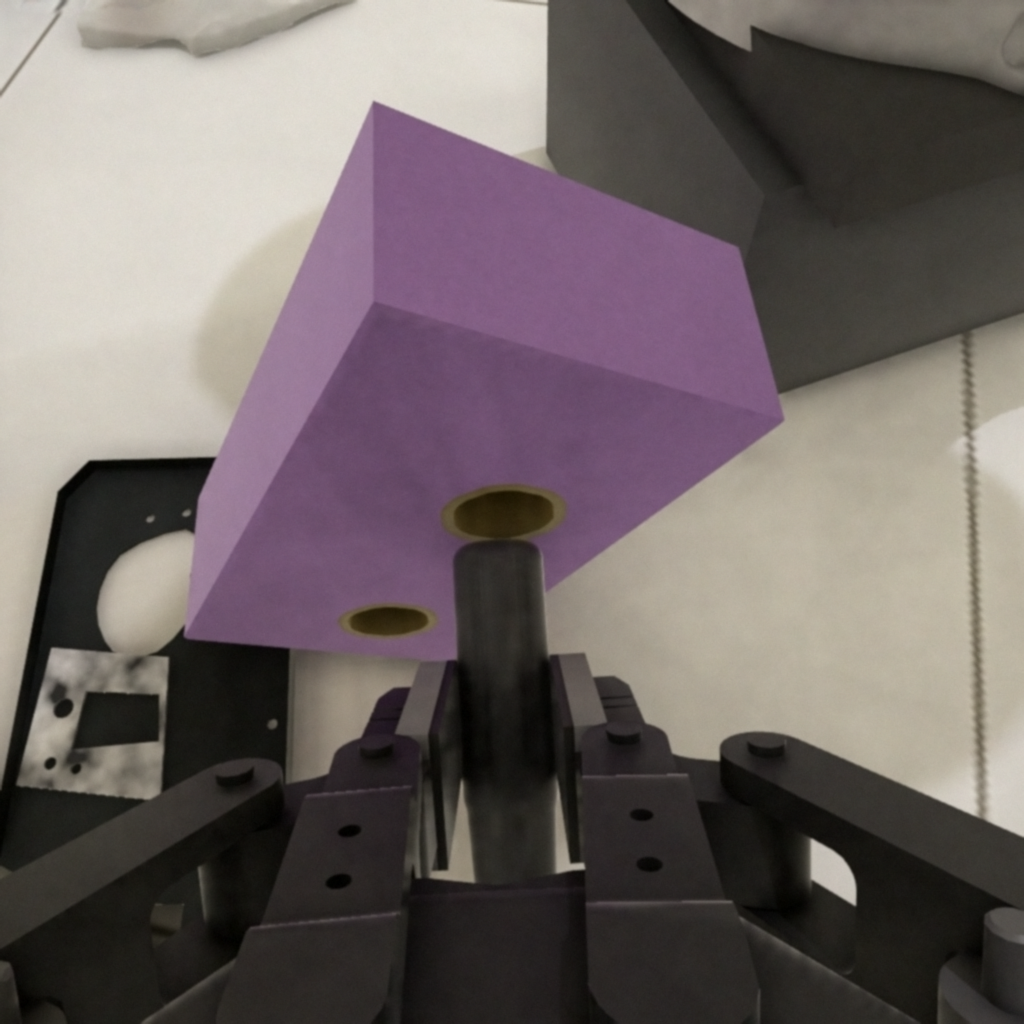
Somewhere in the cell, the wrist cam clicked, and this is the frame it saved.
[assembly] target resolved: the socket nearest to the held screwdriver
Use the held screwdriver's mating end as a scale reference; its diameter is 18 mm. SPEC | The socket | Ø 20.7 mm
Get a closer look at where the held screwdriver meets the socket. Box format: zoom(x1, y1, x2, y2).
zoom(280, 260, 840, 820)
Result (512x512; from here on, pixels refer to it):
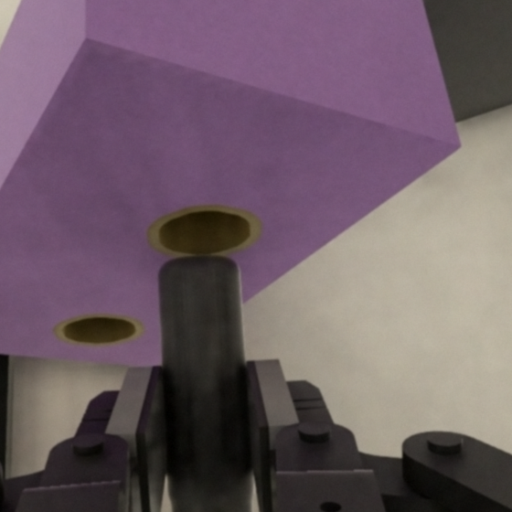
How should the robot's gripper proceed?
Tilt the held screwdriver's rear end 19° toward the camera, pivoting on its leading end. Shift the held screwdriver 0.19 cm right. Then slide it straight in.
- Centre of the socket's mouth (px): [204, 233]
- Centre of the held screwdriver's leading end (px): [197, 257]
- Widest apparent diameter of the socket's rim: 93 px
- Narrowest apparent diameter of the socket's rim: 43 px
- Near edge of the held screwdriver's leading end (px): [197, 253]
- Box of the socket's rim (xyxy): [158, 210, 250, 254]
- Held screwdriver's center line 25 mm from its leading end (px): [204, 375]
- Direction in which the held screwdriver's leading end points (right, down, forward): [-0.06, -0.99, 0.15]
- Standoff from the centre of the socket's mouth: 0.56 cm
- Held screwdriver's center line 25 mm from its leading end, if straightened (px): [206, 370]
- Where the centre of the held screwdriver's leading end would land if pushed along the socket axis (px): [196, 234]
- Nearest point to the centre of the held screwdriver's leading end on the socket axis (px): [206, 256]
